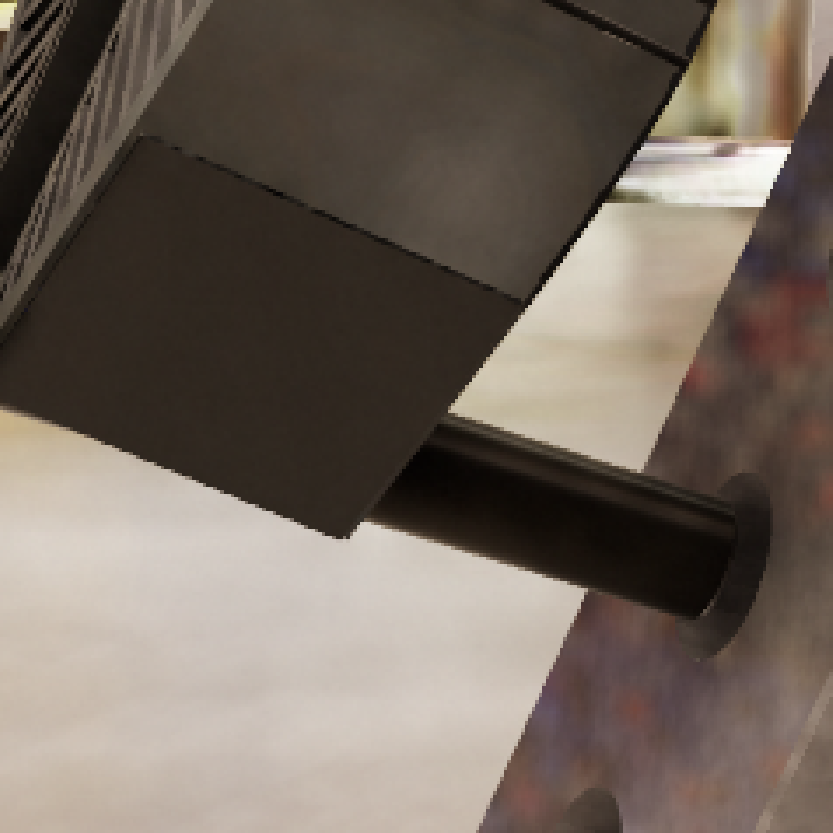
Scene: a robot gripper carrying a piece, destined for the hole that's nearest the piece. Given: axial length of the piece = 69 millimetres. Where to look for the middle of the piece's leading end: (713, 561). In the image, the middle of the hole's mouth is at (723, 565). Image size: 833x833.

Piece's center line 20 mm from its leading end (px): (440, 476)
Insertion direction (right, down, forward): [0.85, 0.24, 0.47]
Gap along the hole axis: 0.8 mm
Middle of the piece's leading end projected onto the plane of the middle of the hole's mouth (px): (723, 564)
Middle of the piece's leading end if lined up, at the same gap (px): (713, 562)
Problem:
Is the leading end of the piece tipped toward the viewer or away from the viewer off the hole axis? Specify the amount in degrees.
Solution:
Toward, 4°
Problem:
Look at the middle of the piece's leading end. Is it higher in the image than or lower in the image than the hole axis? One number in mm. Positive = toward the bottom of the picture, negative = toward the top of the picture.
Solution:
-0.1
